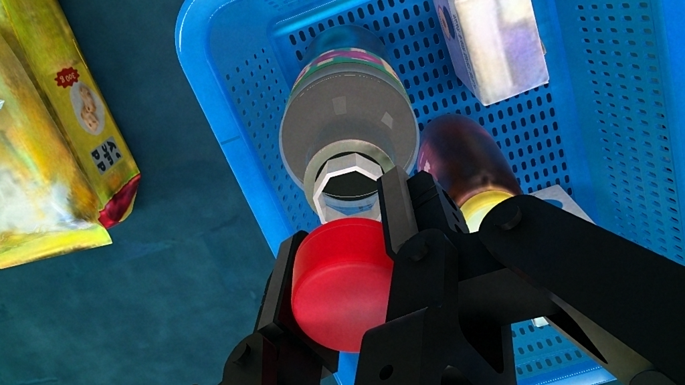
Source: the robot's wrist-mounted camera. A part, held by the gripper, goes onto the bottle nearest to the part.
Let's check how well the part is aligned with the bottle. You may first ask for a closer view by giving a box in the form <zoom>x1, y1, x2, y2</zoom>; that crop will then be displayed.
<zoom>200, 120, 440, 360</zoom>
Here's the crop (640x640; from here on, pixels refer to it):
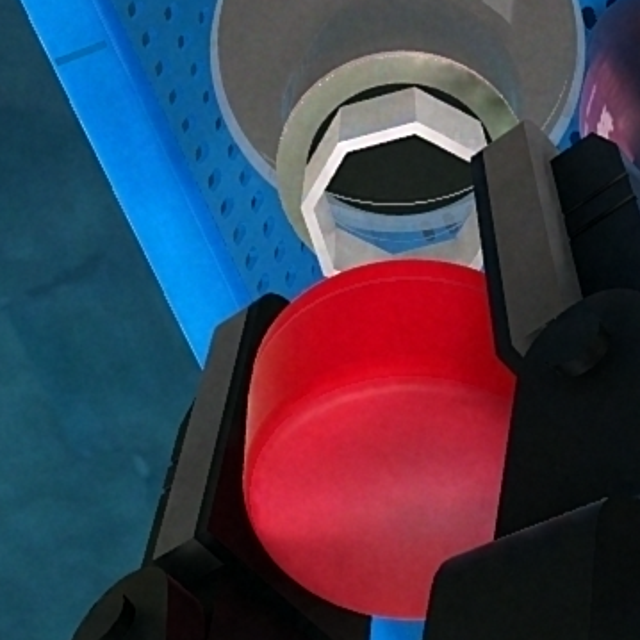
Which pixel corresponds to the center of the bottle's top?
(403, 218)
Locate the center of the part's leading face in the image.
(413, 392)
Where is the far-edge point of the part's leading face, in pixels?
(419, 513)
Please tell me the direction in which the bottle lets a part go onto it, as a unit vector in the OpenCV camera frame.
[0.00, -0.41, 0.91]
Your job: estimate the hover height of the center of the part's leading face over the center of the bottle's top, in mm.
42.4 mm
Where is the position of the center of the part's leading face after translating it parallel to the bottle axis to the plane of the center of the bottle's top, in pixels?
(405, 206)
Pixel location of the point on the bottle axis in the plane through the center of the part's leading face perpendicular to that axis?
(411, 406)
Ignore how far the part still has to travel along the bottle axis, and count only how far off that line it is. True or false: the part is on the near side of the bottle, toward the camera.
True
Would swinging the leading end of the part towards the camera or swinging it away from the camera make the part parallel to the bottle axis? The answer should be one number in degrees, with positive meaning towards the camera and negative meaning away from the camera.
-6
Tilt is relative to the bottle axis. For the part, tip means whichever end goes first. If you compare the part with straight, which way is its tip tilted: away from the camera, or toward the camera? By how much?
Toward the camera, 6 degrees
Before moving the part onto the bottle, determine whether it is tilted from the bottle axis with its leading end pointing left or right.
Right
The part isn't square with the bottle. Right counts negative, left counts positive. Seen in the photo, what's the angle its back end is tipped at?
2°
